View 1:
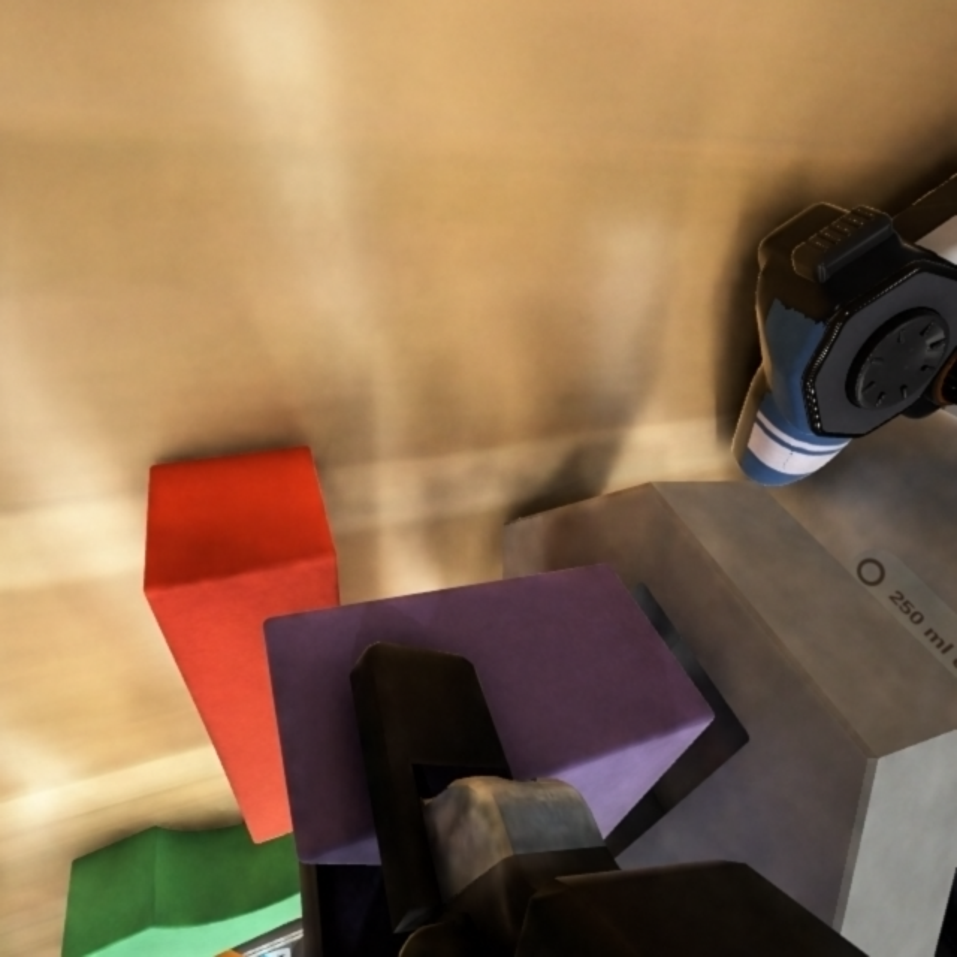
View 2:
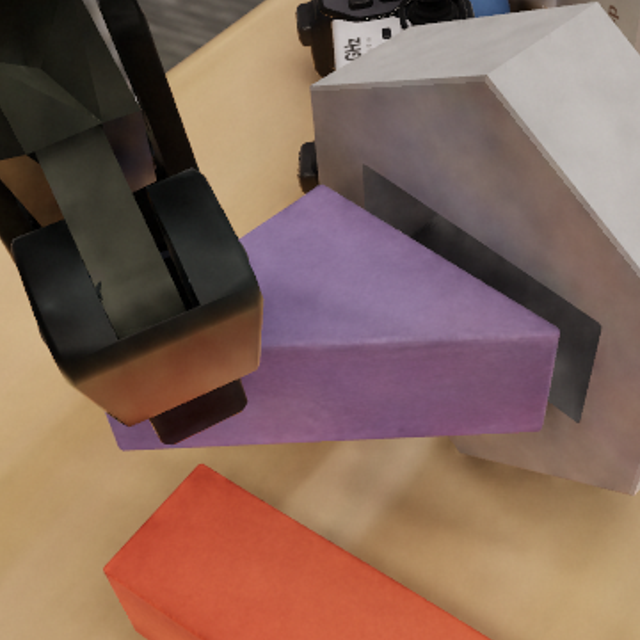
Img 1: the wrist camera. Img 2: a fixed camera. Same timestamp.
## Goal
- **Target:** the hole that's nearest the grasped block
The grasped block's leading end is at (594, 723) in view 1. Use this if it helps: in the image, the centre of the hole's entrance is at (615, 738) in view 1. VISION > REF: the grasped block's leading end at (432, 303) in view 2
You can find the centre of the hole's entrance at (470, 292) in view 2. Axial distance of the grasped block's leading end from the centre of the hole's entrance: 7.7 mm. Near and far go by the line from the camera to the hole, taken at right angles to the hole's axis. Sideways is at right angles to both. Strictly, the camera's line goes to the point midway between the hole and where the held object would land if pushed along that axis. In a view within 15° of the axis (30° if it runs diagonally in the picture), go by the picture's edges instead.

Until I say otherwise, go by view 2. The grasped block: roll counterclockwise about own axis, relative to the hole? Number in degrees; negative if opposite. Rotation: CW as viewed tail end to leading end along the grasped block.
1

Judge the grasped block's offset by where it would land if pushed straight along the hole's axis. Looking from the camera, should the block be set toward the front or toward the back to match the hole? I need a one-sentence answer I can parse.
It should be set toward the front.

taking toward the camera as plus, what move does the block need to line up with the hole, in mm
+5 mm

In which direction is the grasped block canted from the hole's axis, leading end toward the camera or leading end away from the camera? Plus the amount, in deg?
away, 3°

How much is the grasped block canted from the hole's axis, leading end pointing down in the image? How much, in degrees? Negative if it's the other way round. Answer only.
-2
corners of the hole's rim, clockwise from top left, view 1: (641, 578), (751, 739), (591, 879), (531, 738)
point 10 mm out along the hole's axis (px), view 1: (582, 747)
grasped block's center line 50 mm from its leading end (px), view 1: (396, 784)
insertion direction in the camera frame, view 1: [0.90, -0.01, 0.45]
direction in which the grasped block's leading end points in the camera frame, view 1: [0.90, -0.07, 0.43]
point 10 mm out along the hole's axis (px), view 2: (442, 314)
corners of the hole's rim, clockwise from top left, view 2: (362, 162), (603, 324), (579, 424), (367, 267)
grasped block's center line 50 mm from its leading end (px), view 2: (289, 426)
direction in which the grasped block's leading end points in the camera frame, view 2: [0.65, -0.56, 0.51]
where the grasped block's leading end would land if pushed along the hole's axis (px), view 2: (452, 287)
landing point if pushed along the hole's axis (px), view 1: (619, 717)
